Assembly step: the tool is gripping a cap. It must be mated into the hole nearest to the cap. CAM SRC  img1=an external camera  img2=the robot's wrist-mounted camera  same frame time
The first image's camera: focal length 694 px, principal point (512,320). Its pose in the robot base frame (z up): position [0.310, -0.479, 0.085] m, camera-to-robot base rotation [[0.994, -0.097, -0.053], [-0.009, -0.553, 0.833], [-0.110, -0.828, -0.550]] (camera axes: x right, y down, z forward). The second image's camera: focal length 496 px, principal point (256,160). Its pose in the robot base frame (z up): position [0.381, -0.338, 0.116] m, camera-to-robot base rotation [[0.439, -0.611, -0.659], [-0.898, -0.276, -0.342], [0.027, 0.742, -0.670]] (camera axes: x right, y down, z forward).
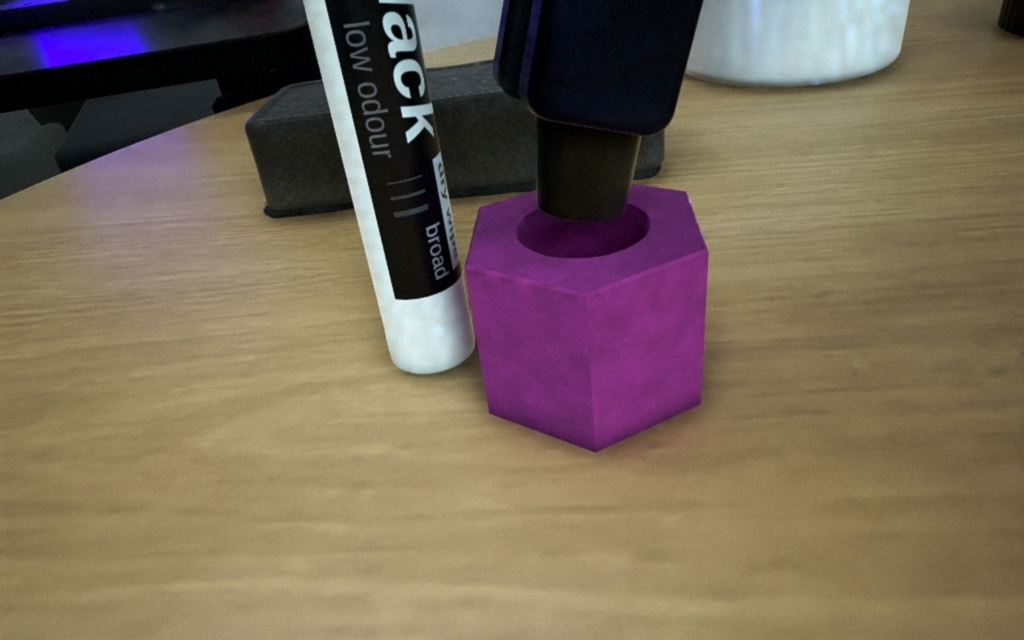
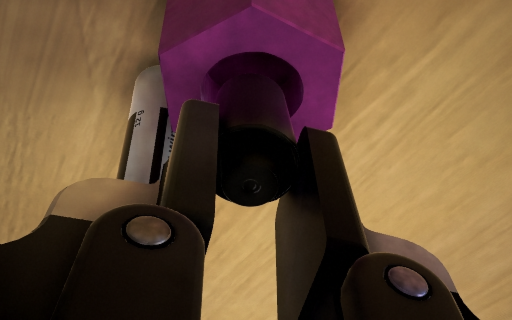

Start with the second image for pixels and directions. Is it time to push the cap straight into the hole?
No. Tilt the cap's back end 11 degrees to the far side, pivoting on its leading end. Then slide it straight in.
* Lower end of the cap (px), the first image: (580,207)
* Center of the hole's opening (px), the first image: (582,225)
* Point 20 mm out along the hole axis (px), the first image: (575,109)
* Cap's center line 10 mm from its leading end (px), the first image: (586,148)
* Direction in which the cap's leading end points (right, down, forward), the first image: [-0.05, 0.88, 0.47]
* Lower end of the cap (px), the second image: (250,103)
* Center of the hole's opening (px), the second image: (252,94)
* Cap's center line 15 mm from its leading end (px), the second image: (250,143)
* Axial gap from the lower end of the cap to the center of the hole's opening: 3.2 mm
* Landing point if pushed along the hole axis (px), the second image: (250,94)
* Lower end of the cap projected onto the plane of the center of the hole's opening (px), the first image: (581,224)
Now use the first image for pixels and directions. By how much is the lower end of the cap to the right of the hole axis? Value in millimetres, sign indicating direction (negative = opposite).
-0.1
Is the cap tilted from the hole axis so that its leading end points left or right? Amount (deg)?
9 degrees left
